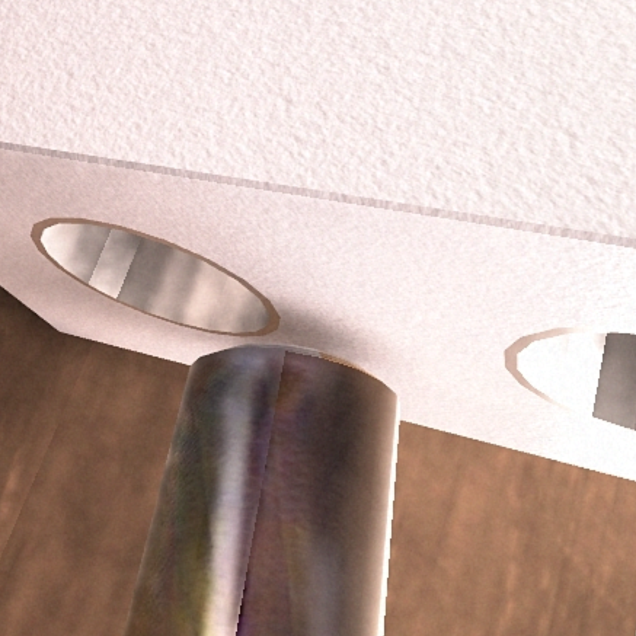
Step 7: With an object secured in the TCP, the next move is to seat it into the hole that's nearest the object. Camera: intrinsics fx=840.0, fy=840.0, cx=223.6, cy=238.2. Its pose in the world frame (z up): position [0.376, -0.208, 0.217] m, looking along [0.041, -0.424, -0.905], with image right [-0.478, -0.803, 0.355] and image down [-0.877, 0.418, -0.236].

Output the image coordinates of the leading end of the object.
(295, 373)
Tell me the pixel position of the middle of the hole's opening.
(154, 282)
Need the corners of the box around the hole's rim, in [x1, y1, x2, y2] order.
[41, 223, 269, 332]
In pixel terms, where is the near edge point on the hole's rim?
(155, 240)
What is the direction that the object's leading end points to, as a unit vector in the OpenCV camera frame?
[0.19, -0.87, 0.46]
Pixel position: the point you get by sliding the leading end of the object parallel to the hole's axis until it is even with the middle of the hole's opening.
(306, 338)
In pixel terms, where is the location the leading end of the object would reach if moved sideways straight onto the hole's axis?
(140, 317)
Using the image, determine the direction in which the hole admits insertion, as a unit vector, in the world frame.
[0.63, -0.78, 0.00]
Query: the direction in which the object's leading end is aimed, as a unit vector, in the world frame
[0.69, -0.71, -0.15]
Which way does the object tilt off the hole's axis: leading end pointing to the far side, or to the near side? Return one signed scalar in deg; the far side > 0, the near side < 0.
+7
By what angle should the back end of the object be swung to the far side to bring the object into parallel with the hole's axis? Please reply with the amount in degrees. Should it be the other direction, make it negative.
+7
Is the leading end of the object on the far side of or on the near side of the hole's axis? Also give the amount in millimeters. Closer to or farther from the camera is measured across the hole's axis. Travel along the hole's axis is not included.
Far side, 0.7 mm
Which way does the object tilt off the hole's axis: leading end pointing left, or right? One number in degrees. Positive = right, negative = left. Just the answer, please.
-7
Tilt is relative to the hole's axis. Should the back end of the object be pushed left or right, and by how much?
Left, 7°
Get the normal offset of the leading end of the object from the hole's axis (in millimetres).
27.6 mm
